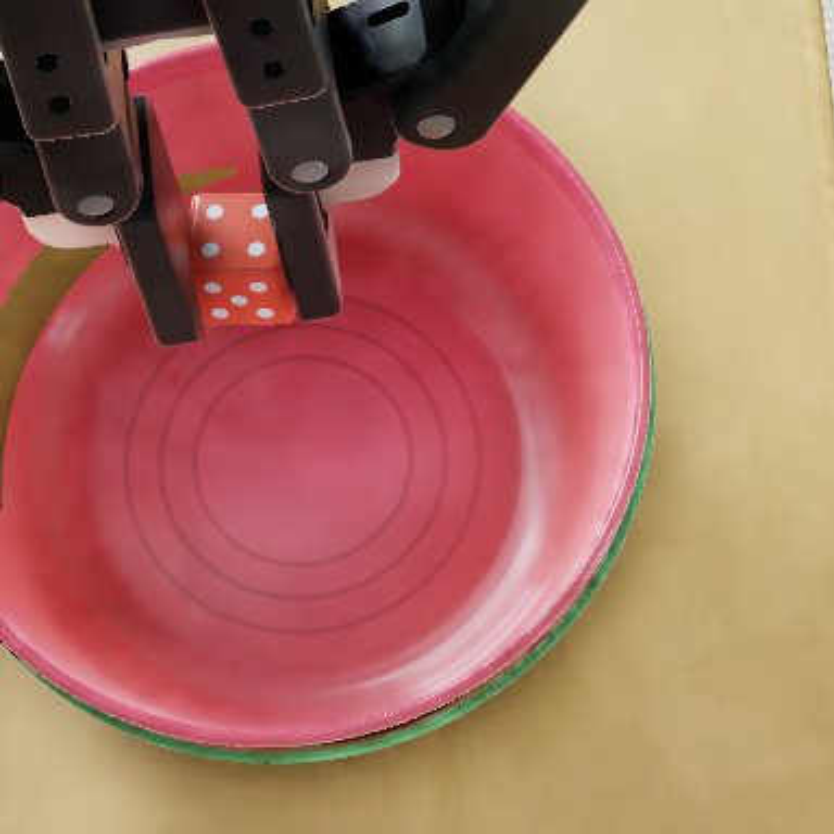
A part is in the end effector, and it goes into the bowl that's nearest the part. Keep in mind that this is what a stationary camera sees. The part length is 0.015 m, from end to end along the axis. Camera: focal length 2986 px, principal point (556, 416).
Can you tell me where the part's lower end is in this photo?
(251, 287)
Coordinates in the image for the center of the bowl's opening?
(275, 374)
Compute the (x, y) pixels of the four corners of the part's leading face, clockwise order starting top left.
(207, 247), (303, 246), (295, 327), (198, 328)
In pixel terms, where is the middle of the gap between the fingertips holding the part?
(246, 279)
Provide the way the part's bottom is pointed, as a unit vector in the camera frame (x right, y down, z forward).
[0.07, 0.53, 0.85]
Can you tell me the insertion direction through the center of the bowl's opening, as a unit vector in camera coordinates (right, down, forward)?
[0.02, 0.32, 0.95]
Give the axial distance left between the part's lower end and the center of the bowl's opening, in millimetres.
18.0 mm
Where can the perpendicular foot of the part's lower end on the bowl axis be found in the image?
(262, 335)
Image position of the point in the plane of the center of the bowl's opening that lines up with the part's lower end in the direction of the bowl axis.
(264, 327)
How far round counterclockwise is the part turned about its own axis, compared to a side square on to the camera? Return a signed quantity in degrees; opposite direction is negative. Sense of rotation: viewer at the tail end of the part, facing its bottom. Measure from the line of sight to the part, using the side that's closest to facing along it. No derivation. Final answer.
-18
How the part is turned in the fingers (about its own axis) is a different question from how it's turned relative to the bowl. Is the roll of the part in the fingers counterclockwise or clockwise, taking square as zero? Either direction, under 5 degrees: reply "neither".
Clockwise
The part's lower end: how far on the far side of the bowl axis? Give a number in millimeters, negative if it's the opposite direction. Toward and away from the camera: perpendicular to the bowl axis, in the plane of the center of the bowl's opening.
8.3
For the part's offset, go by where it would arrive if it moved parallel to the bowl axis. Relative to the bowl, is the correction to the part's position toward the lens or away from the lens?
Toward the lens
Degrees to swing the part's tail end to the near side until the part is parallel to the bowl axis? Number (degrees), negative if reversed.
13
